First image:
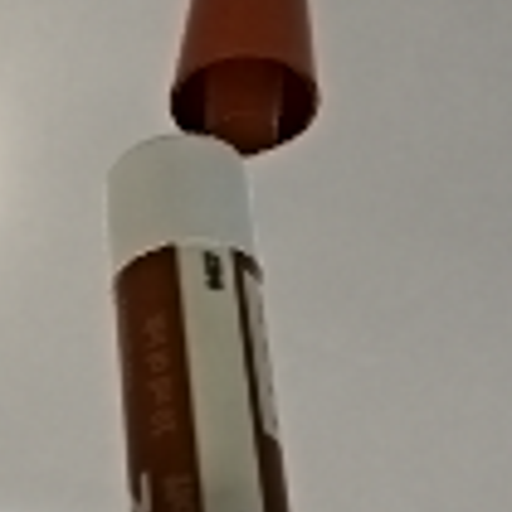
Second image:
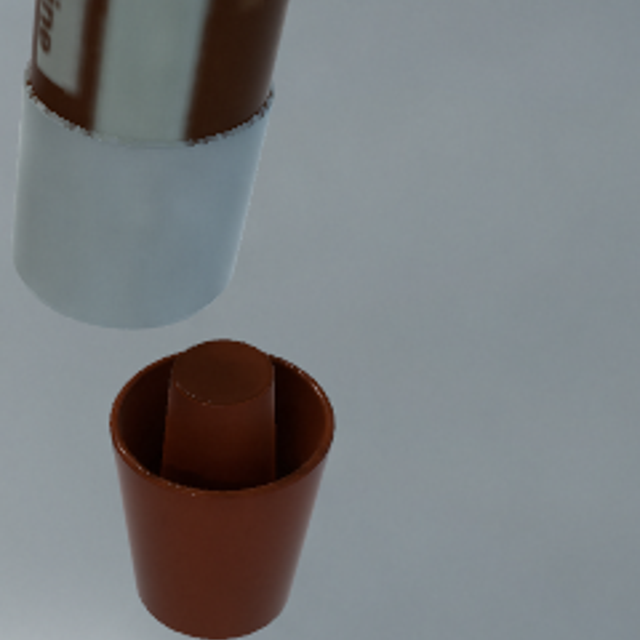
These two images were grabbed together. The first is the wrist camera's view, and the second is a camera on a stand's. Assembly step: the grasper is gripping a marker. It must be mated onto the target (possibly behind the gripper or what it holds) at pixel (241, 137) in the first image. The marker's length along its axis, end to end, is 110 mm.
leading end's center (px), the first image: [174, 178]
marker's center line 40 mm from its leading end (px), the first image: [202, 453]
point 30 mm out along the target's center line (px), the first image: [230, 327]
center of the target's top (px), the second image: [222, 370]
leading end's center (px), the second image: [120, 264]
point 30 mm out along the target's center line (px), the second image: [236, 43]
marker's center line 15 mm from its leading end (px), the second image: [144, 99]
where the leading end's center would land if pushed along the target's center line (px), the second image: [122, 356]
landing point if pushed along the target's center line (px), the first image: [179, 118]
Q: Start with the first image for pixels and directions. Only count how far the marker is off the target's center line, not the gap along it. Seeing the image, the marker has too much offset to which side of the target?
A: The left
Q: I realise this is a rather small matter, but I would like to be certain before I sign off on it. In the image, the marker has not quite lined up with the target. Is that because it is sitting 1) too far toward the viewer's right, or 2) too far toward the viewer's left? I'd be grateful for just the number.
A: 2
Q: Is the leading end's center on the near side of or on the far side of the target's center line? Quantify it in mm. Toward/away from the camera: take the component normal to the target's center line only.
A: near side, 3.2 mm
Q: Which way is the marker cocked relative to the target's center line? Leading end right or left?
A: left
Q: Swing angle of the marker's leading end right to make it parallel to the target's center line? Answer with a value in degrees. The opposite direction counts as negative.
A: 8
